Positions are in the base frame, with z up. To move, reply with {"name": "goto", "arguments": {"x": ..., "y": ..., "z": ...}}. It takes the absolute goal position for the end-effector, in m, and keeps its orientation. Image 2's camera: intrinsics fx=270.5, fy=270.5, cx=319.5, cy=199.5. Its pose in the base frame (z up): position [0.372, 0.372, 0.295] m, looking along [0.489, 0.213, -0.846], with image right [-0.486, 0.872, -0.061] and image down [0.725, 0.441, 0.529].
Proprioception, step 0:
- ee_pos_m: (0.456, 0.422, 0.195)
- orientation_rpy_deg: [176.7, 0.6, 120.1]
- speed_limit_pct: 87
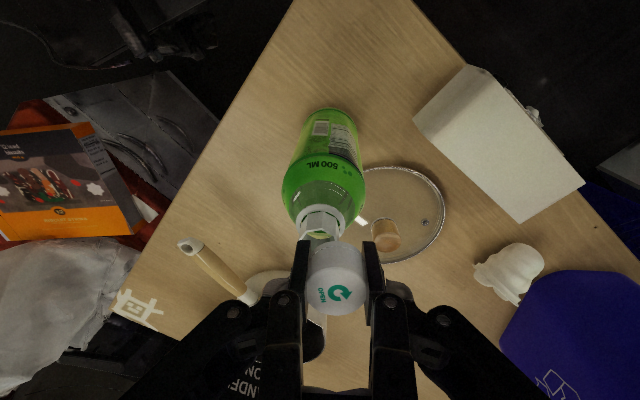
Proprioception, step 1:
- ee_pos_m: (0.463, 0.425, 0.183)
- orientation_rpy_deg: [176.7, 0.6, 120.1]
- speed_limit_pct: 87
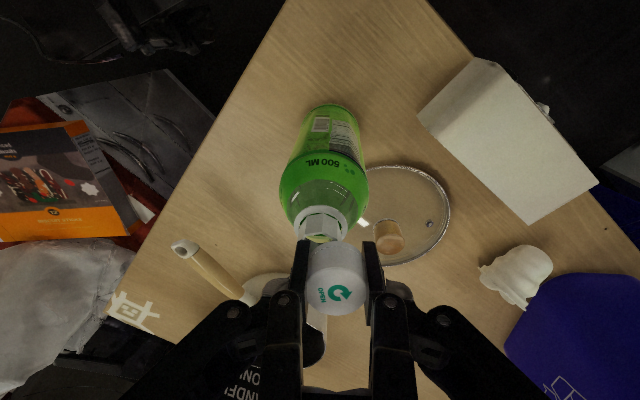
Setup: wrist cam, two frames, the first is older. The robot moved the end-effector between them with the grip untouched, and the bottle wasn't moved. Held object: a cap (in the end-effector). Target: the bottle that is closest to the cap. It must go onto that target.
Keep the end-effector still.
{"name": "goto", "arguments": {"x": 0.463, "y": 0.425, "z": 0.183}}
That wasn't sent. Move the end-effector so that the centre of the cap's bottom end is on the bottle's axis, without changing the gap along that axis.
{"name": "goto", "arguments": {"x": 0.465, "y": 0.415, "z": 0.183}}
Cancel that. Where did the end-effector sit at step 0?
(0.456, 0.422, 0.195)
